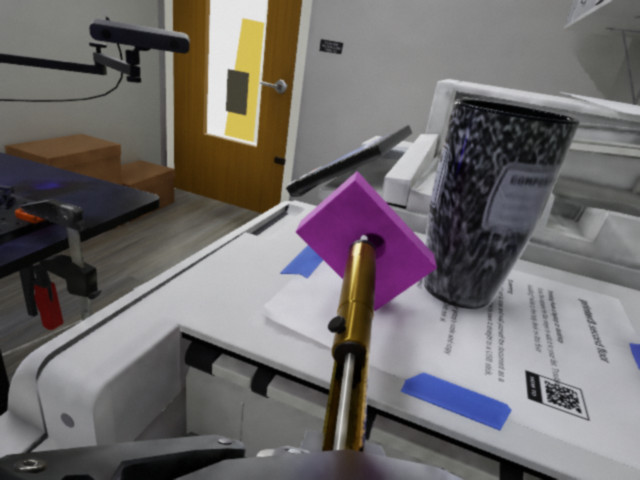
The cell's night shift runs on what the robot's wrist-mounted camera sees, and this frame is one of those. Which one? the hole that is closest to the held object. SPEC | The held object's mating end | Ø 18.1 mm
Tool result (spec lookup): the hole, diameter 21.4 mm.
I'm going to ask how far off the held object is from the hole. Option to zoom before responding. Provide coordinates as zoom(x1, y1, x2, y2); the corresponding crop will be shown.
zoom(310, 180, 410, 280)
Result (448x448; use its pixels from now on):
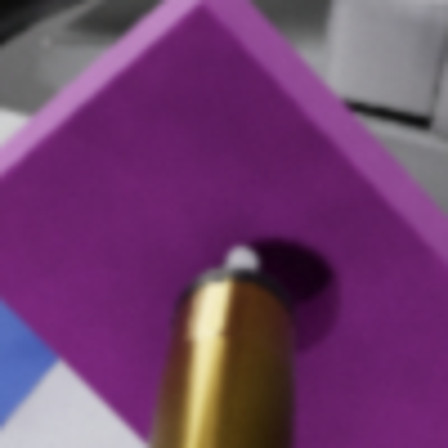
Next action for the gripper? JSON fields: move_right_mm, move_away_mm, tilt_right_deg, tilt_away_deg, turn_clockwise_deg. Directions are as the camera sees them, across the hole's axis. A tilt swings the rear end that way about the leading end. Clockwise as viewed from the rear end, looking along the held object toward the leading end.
{"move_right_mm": 5.8, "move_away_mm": 6.4, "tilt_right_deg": 0, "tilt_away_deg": -3, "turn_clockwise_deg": 0}
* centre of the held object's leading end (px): [242, 260]
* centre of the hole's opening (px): [275, 298]
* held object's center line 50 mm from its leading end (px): [223, 423]
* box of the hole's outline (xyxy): [209, 238, 341, 357]
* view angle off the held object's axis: 27°
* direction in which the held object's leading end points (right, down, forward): [0.15, -0.45, 0.88]
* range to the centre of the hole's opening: 30.5 cm
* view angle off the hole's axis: 25°
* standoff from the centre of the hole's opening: 0.04 cm
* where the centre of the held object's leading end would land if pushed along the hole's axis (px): [242, 259]
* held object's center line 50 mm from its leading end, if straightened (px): [225, 407]
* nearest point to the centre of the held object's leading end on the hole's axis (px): [274, 299]
